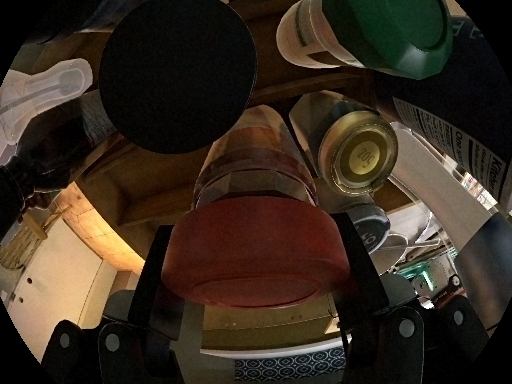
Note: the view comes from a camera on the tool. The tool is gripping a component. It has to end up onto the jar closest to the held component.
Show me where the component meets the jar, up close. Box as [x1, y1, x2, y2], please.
[120, 110, 390, 380]
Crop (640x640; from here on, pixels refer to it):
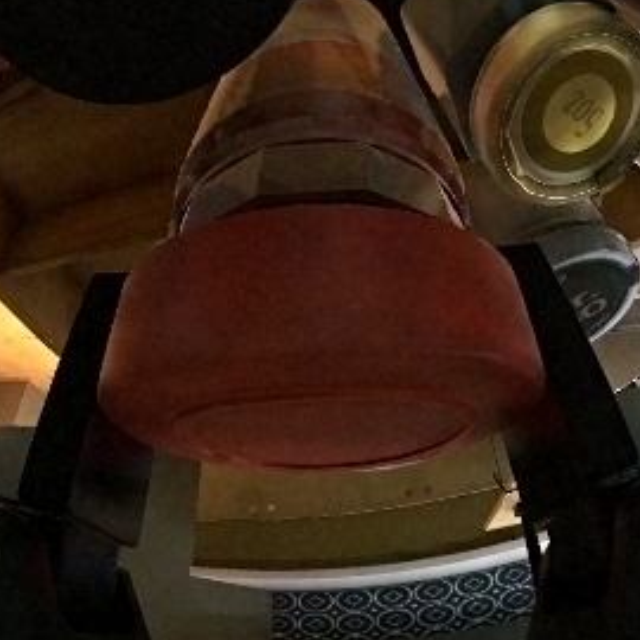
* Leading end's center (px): (321, 338)
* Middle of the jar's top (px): (323, 319)
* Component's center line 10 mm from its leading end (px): (323, 405)
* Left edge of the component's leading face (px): (133, 336)
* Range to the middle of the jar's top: 6.9 cm
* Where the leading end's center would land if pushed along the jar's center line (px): (320, 310)

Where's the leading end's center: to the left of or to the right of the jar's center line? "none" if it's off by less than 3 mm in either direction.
none

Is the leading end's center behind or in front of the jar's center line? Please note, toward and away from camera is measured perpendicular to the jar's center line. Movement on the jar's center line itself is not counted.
In front

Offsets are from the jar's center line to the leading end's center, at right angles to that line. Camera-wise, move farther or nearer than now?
Farther

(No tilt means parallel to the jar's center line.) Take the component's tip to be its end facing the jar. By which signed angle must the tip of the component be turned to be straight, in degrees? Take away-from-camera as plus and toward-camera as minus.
+8°

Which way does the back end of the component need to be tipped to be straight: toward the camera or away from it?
The back end needs to be tipped toward the camera.
